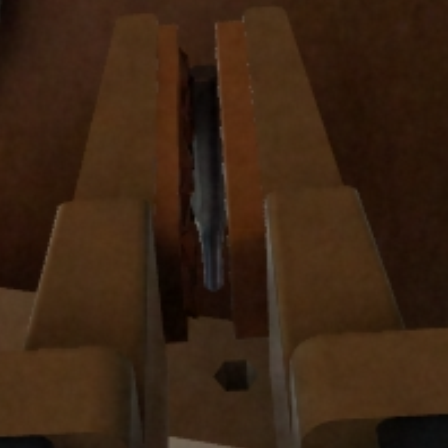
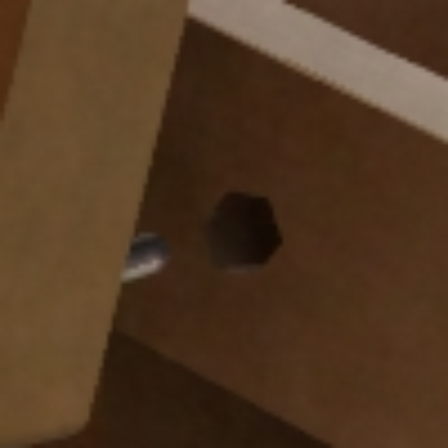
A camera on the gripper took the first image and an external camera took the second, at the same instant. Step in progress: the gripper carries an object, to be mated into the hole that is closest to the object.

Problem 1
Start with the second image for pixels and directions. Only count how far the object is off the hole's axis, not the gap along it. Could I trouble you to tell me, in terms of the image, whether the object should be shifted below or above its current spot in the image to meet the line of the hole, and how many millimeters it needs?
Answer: Above, 1 mm
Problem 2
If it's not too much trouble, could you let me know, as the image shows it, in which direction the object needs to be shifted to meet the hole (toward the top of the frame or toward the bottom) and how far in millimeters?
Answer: Toward the top of the frame, 1 mm
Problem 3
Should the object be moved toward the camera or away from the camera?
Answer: away from the camera
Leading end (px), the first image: [213, 287]
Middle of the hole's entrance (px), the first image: [236, 375]
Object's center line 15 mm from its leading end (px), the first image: [208, 177]
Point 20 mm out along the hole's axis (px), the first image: [229, 258]
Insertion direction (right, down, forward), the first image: [0.06, 0.79, 0.62]
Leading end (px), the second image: [155, 251]
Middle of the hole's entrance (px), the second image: [241, 233]
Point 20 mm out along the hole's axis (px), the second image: [82, 238]
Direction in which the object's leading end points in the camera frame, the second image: [0.30, -0.05, 0.95]
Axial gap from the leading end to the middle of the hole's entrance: 15 mm
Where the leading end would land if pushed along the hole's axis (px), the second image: [269, 246]
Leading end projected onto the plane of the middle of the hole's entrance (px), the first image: [220, 373]
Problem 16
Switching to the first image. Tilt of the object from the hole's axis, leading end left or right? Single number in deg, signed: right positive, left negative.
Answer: -1
